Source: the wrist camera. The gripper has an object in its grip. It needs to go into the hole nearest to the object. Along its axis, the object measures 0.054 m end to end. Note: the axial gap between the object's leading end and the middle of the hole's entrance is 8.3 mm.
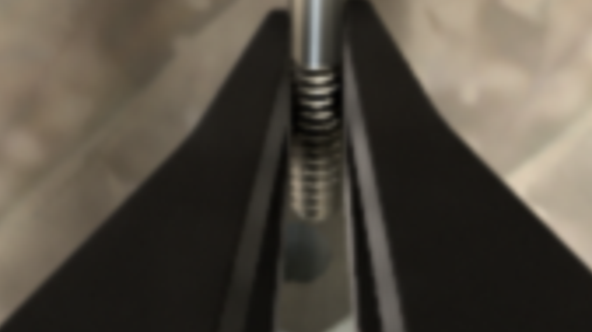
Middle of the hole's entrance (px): (295, 251)
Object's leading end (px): (317, 202)
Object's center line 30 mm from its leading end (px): (317, 11)
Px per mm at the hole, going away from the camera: 5.8
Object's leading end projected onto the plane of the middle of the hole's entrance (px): (312, 251)
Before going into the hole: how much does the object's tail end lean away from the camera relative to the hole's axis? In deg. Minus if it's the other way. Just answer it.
-0.7
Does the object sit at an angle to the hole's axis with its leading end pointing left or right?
Right
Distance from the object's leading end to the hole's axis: 2.5 mm
